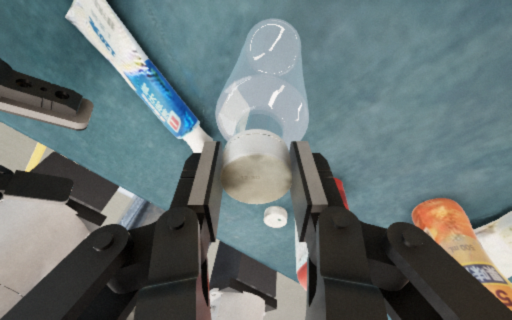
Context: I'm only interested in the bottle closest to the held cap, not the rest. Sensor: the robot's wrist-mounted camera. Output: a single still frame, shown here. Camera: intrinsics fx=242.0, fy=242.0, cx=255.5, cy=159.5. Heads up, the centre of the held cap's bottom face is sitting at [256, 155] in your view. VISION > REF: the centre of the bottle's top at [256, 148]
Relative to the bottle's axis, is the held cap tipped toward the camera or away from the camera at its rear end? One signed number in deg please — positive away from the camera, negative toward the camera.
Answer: 0
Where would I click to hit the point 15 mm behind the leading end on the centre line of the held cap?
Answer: [256, 178]
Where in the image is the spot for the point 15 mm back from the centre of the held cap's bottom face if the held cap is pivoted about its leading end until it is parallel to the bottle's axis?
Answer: [252, 177]
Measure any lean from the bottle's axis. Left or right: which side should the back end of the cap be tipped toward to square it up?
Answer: Left
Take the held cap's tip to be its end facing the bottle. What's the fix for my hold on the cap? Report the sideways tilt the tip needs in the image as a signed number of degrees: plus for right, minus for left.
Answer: 7°
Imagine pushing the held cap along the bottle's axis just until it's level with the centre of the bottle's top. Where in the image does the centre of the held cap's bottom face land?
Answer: [257, 148]
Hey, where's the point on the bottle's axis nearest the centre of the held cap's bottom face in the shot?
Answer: [255, 156]
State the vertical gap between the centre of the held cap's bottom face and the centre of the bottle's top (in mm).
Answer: 5.9 mm
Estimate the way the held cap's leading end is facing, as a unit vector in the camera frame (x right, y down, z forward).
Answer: [-0.01, -0.66, 0.75]
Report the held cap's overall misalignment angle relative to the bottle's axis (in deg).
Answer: 7°
